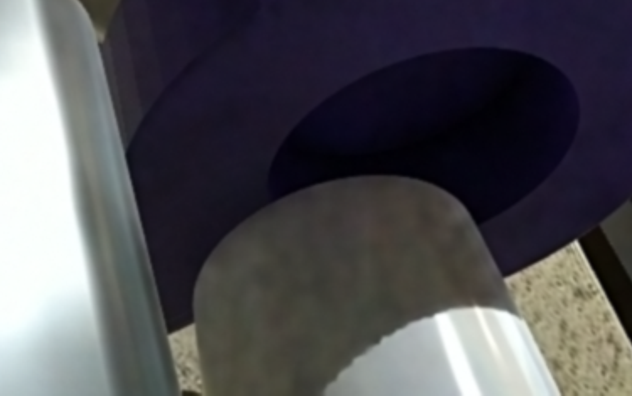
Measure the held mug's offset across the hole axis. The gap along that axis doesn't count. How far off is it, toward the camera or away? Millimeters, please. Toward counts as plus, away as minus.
-18 mm

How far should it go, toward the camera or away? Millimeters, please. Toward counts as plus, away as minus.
+18 mm

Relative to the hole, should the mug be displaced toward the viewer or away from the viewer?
Toward the viewer

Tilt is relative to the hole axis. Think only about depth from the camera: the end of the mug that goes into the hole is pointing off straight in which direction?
Away from the camera

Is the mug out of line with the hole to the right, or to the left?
left

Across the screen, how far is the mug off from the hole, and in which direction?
30 mm to the left

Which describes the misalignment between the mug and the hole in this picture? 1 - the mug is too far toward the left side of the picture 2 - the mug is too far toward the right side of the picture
1
